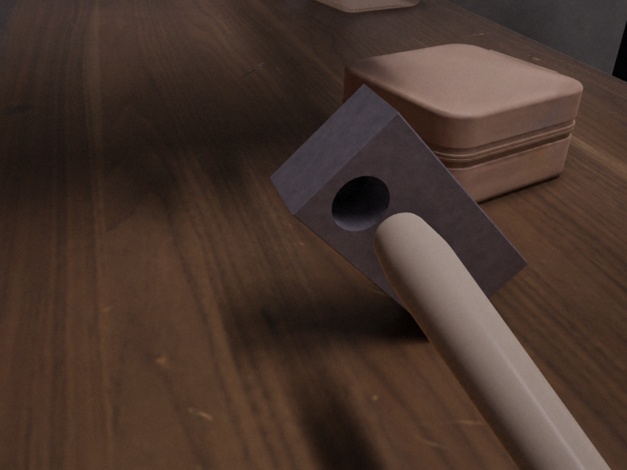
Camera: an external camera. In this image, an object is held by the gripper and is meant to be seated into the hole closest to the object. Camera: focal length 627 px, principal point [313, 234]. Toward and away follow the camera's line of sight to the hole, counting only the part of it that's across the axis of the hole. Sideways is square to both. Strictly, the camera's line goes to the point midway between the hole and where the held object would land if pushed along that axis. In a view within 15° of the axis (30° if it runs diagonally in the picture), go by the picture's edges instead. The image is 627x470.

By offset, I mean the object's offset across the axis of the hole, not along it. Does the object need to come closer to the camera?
No.
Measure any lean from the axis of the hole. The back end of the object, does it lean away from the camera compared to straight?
Yes
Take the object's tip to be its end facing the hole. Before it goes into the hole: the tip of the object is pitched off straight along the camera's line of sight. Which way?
Toward the lens
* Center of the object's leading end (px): [394, 230]
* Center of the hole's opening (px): [361, 204]
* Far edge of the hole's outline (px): [376, 222]
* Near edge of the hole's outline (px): [344, 184]
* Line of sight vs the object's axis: 47°
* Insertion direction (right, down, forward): [-0.32, -0.51, 0.80]
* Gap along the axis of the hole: 0.0226 m
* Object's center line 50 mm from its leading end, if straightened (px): [502, 357]
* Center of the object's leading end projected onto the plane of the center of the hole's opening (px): [361, 191]
